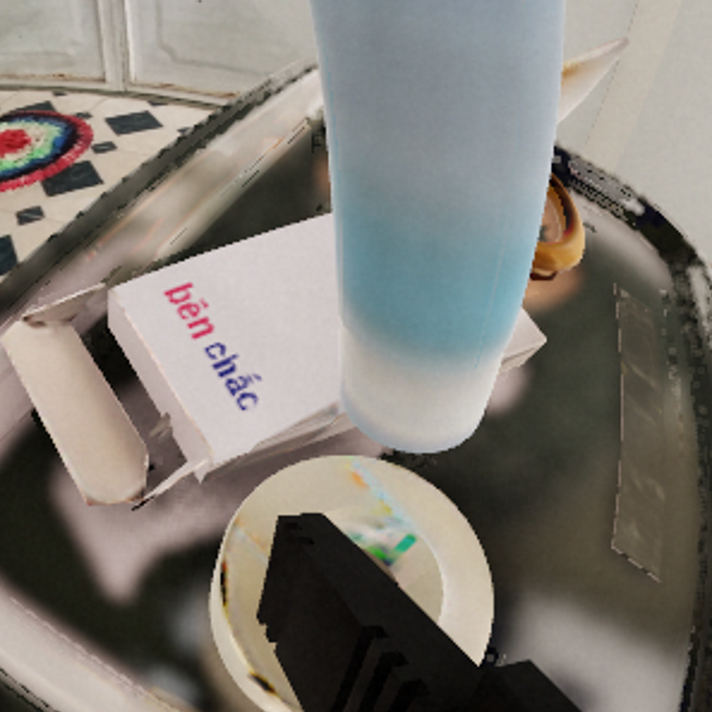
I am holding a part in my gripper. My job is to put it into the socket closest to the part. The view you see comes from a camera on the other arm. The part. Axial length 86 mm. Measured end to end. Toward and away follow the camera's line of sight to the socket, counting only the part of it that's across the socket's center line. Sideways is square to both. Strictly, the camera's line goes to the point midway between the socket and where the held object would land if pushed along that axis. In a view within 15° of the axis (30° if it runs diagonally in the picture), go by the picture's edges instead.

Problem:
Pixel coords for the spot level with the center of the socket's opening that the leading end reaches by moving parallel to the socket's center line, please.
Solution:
(359, 476)
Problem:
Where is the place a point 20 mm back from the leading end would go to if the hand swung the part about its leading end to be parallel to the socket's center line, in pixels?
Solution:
(469, 279)
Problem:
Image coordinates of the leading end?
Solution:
(412, 388)
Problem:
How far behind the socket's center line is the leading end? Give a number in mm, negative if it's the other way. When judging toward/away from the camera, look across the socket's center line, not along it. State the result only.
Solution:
+14
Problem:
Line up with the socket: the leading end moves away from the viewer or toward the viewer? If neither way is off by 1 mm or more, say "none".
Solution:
toward
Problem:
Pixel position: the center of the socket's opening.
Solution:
(367, 583)
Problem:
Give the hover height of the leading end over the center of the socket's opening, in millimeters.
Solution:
25
